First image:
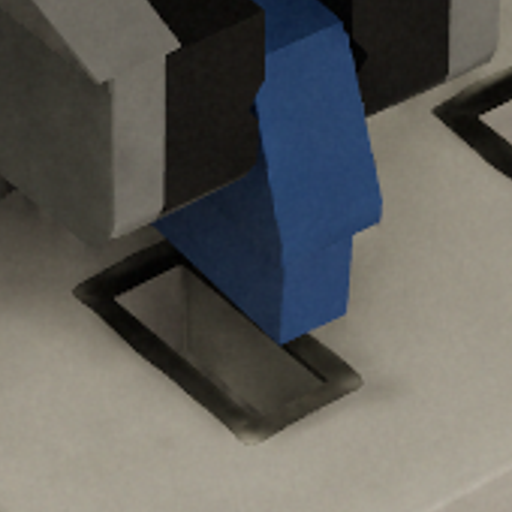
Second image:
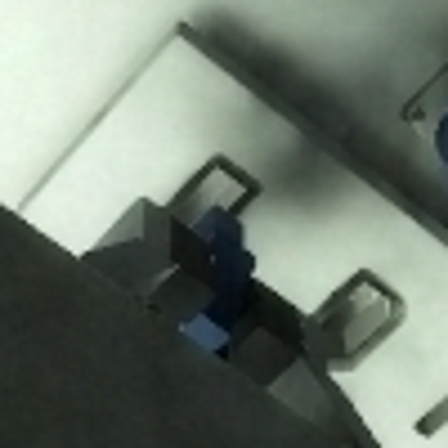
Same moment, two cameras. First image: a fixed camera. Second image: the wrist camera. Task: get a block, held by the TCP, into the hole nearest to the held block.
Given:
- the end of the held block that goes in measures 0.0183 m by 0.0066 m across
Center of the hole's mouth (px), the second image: [199, 213]
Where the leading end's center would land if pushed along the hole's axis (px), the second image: [197, 223]
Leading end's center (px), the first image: [243, 263]
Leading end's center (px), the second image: [196, 246]
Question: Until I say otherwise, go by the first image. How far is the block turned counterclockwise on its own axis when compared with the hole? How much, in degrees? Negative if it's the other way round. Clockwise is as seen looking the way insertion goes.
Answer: -1
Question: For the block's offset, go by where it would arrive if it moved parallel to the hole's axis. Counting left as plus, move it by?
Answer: 2.0 mm
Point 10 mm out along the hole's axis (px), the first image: [216, 239]
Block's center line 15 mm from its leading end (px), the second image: [193, 296]
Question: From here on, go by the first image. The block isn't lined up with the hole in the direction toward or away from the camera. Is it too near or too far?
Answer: Too near
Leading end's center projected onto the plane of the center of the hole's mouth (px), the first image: [244, 343]
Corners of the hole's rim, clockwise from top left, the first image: [106, 294], [181, 255], [331, 381], [255, 421]
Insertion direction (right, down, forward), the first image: [-0.01, 0.79, 0.62]
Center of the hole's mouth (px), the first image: [218, 337]
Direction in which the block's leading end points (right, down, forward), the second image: [0.07, -0.43, 0.90]
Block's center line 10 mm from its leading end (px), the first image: [249, 166]
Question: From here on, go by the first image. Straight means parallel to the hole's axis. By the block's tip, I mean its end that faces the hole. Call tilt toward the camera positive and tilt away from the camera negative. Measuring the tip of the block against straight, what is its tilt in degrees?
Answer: -2°
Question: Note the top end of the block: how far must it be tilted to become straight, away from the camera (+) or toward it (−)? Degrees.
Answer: 2°
